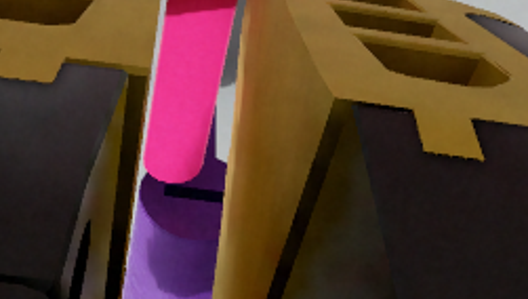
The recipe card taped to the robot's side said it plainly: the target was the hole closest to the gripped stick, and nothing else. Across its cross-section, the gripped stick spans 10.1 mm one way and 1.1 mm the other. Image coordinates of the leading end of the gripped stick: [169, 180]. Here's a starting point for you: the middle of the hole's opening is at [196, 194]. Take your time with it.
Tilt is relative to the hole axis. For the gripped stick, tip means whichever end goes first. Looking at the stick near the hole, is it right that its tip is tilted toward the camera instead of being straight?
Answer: Yes
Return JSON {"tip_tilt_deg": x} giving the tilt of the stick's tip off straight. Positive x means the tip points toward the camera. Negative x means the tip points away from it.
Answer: {"tip_tilt_deg": 2}
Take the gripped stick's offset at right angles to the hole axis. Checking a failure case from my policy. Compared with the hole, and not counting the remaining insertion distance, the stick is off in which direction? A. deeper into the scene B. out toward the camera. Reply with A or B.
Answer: B
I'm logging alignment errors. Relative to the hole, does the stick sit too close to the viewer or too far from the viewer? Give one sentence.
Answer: It sits too close to the viewer.
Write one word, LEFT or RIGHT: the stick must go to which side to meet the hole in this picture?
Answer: RIGHT
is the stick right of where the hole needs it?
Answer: no
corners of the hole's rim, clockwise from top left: [165, 184], [228, 192], [228, 204], [163, 195]
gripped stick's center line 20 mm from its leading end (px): [185, 91]
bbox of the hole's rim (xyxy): [163, 184, 228, 204]
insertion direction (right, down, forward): [-0.19, 0.80, 0.57]
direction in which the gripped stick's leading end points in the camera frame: [-0.18, 0.82, 0.54]
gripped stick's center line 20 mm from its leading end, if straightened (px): [185, 94]
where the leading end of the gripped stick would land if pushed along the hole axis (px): [164, 206]
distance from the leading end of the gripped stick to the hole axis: 6.8 mm
